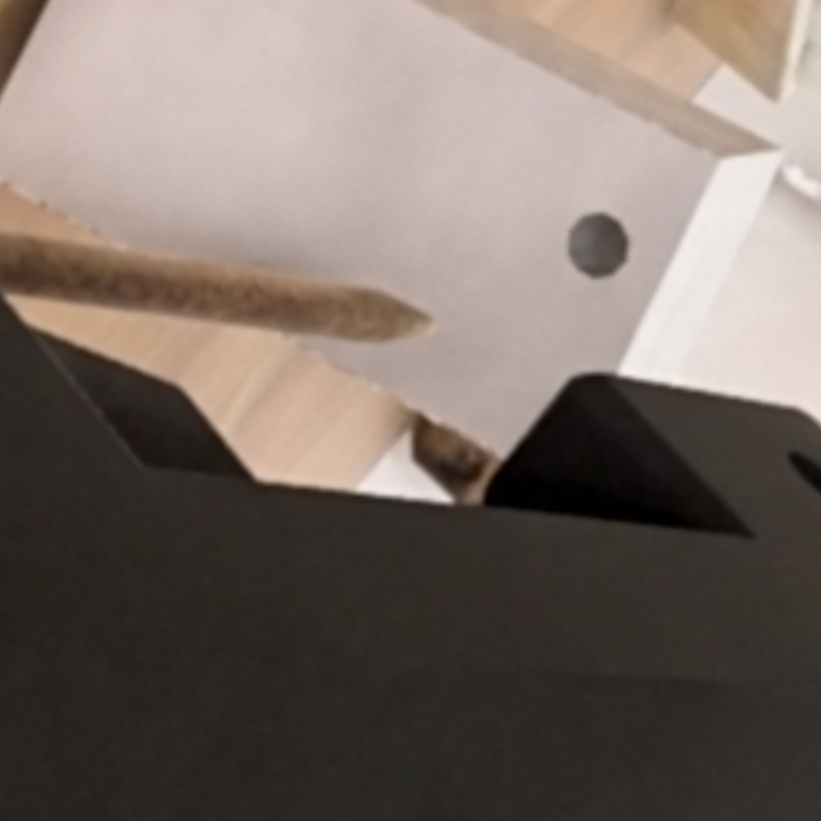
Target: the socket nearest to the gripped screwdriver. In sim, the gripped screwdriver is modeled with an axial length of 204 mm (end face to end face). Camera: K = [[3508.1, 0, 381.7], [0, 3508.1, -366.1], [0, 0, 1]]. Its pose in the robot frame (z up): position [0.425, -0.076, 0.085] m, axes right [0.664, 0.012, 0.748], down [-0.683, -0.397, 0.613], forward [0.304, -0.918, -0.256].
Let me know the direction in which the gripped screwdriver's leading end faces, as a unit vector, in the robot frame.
[0.43, -0.84, 0.33]
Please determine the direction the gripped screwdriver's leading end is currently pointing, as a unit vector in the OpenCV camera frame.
[0.52, 0.24, 0.82]
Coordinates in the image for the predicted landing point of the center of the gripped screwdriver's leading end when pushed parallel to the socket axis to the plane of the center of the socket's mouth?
(488, 306)
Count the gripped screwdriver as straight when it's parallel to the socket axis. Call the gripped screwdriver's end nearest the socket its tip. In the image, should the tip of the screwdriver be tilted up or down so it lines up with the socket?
up
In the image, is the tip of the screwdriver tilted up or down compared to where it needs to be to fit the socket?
down
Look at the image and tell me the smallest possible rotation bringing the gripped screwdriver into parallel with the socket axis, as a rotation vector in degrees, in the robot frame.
[18, 7, -6]
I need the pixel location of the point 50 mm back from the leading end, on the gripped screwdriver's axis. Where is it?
(43, 264)
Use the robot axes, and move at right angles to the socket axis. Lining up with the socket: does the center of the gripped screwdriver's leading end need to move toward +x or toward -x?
+x
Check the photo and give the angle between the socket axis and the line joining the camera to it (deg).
10°
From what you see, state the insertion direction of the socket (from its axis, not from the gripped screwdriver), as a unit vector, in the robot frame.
[0.36, -0.93, 0.00]
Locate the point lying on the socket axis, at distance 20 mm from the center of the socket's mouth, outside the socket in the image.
(555, 256)
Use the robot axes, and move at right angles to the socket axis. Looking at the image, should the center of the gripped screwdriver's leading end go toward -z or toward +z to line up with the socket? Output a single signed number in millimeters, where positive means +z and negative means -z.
3.9
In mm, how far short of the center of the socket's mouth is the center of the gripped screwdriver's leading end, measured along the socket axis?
Unclear from nearly end-on: roughly 6 to 37 mm. A side view would help.
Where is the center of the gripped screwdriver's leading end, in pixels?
(428, 324)
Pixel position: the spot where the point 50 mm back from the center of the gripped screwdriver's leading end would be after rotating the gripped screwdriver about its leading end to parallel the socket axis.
(261, 375)
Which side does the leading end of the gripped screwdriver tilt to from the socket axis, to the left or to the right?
Right
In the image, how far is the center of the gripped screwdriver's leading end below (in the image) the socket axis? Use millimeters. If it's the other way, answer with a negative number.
5.2
